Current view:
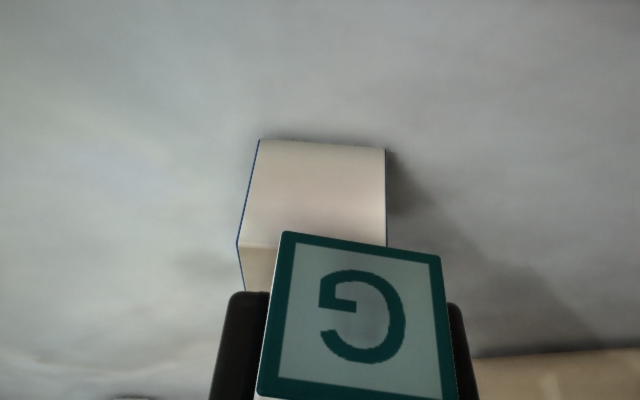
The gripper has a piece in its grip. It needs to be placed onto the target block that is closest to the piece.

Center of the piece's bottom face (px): [346, 284]
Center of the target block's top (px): [309, 287]
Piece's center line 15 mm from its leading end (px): [343, 354]
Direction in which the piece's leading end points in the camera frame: [0.07, -0.73, 0.68]
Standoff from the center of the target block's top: 1.8 mm
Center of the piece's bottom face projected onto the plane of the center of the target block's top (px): [346, 277]
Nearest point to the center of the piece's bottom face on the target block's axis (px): [309, 295]

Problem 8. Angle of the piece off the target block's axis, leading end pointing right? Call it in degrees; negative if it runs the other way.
-0.2

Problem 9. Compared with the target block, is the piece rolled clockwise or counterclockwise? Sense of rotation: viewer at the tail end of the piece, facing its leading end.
Clockwise

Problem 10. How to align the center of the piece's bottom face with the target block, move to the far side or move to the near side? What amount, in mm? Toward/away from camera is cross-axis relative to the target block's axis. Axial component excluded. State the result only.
5.9 mm to the far side

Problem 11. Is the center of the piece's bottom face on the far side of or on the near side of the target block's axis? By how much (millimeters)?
5.9 mm to the near side

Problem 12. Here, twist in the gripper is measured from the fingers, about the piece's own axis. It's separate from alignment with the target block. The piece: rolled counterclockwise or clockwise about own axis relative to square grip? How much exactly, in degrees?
7.8 deg clockwise

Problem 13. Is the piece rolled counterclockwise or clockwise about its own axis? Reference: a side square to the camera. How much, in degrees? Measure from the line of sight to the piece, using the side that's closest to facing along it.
10.7 deg clockwise

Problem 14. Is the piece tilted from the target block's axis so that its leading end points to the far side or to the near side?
Far side

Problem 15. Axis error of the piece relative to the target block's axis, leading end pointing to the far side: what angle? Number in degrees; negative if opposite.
+5.0
